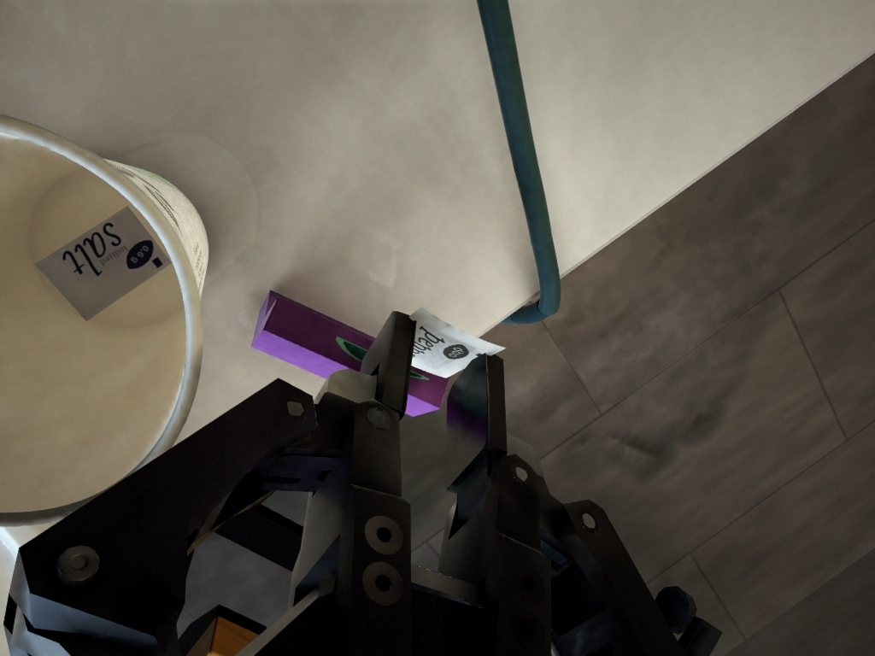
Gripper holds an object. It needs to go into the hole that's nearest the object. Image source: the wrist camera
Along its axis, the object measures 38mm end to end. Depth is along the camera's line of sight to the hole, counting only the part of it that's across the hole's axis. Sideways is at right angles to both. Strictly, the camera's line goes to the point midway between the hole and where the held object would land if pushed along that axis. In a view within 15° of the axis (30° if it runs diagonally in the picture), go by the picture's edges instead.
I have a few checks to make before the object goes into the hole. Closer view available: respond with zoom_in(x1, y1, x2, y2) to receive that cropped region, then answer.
zoom_in(280, 230, 510, 460)
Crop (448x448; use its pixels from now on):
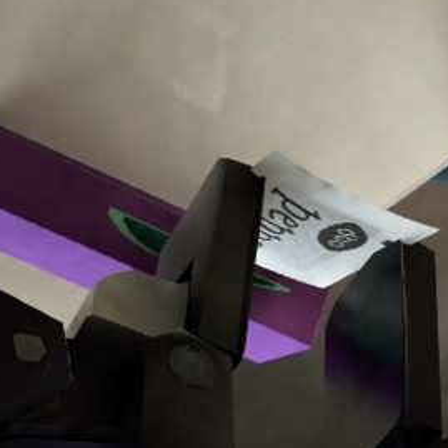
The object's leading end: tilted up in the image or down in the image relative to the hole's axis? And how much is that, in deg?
down, 2 degrees
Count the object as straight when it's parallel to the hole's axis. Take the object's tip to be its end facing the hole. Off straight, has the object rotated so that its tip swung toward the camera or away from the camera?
Toward the camera
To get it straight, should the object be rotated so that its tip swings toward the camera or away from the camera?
Away from the camera
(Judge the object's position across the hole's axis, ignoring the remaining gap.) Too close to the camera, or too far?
Too far.
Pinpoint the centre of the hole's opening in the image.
[198, 260]
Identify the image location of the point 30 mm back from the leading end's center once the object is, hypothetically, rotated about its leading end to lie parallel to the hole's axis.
[329, 221]
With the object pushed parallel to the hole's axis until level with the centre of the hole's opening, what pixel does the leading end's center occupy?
[246, 262]
